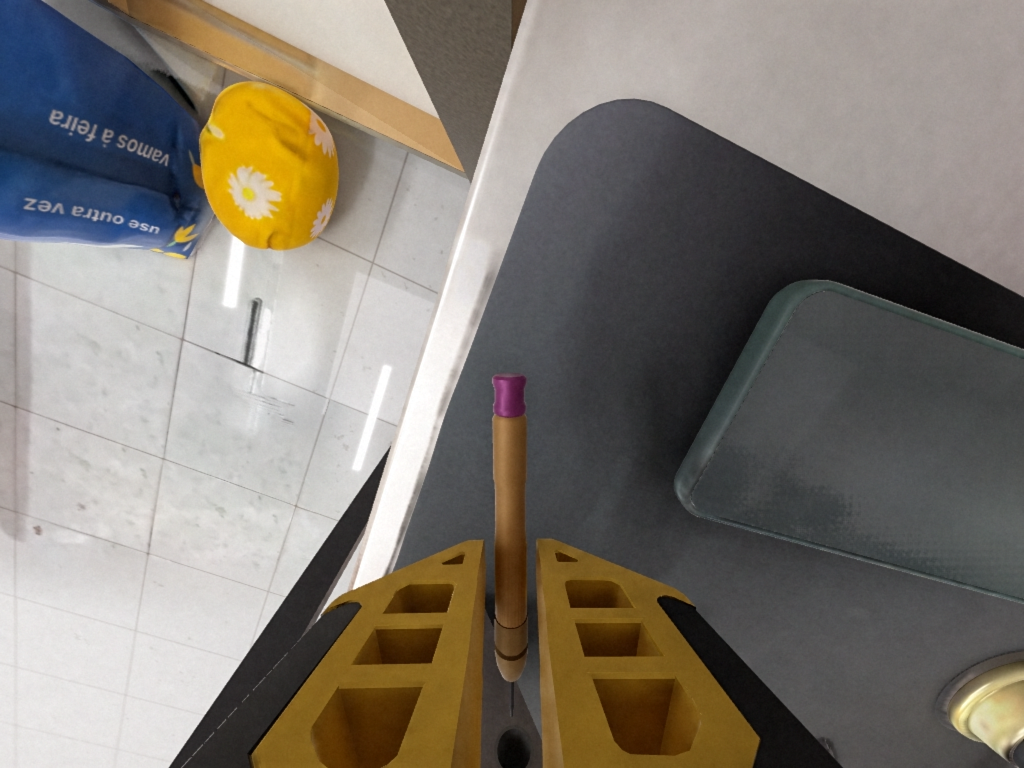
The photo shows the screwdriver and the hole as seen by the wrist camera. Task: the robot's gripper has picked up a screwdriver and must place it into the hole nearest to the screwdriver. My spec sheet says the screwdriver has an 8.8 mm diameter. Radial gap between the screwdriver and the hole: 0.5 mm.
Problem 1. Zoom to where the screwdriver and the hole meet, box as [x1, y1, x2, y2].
[450, 578, 640, 768]
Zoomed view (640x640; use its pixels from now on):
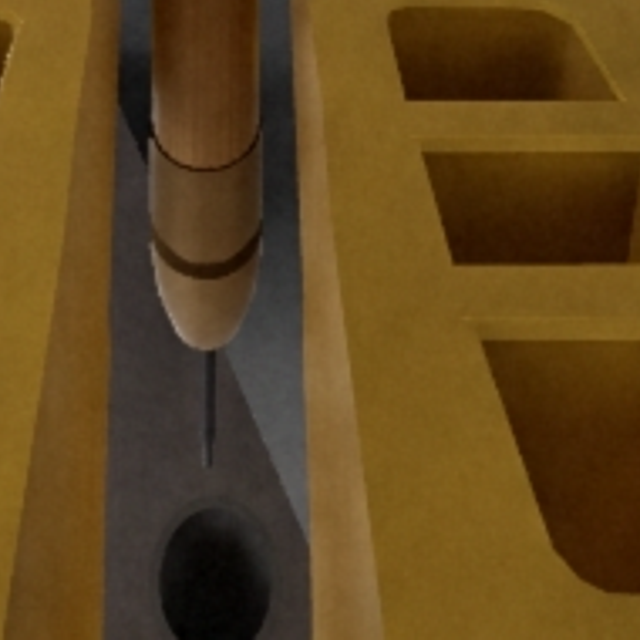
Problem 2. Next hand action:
Tilt the screwdriver's back end 8° towards the camera, pivoting on its leading end. Shift the screwdriver 1 mm towards the camera. Then guide it straight in.
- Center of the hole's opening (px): (215, 580)
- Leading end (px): (207, 464)
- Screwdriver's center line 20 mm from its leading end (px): (206, 262)
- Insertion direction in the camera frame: [0.01, 0.95, 0.32]
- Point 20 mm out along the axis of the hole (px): (213, 431)
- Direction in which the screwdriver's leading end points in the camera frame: [0.01, 0.98, 0.18]
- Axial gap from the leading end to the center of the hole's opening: 15 mm
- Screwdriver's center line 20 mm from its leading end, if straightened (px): (205, 300)
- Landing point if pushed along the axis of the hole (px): (209, 571)
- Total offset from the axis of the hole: 1 mm
